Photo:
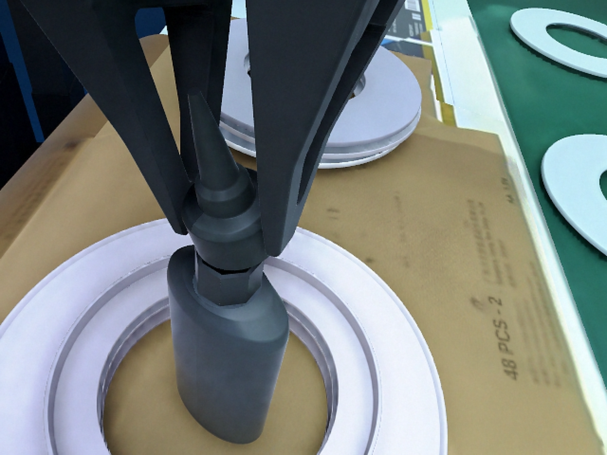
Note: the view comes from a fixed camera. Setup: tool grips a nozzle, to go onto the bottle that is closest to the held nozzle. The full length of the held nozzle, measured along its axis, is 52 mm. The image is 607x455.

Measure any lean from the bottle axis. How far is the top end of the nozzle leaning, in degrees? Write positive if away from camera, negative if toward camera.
-8.7°
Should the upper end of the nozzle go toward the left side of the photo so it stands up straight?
No
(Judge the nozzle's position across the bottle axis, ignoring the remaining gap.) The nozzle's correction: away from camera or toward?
Toward the camera.
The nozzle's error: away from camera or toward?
Away from the camera.
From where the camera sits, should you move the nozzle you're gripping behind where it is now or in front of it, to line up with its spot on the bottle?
In front
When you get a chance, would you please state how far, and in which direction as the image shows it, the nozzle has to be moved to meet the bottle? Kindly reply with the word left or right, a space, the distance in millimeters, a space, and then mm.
left 2 mm
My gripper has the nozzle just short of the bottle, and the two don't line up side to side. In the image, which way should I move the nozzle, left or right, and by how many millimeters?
Left, 2 mm
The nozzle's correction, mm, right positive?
-2 mm
